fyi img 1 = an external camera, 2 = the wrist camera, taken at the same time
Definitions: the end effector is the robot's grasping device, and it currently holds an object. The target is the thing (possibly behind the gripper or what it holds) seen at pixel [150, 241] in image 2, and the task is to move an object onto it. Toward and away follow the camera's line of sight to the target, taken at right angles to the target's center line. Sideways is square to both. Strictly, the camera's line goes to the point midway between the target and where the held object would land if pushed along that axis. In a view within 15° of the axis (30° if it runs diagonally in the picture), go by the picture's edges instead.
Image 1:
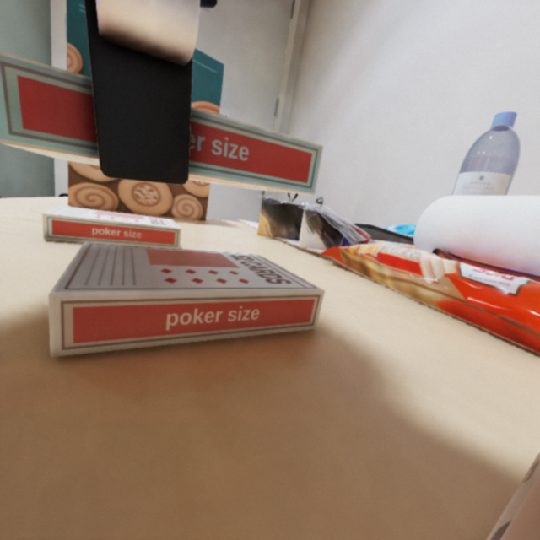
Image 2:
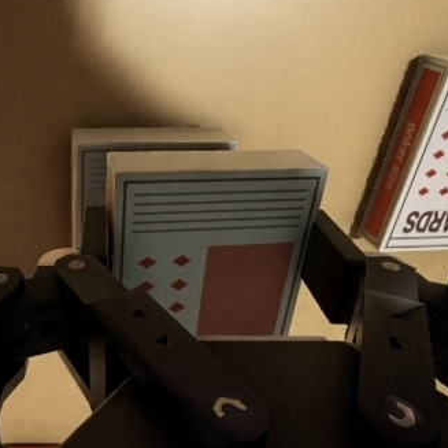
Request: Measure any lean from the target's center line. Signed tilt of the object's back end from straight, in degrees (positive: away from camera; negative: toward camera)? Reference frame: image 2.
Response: -3°

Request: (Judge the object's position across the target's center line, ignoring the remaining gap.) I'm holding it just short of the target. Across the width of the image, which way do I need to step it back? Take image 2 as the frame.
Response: To the left.

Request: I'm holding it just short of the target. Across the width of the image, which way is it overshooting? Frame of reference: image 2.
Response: To the right.

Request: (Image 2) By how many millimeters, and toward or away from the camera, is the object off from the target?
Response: 5.5 mm toward the camera.

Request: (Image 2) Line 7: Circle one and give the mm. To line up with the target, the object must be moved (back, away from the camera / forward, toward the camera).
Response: Back, away from the camera, 5.5 mm
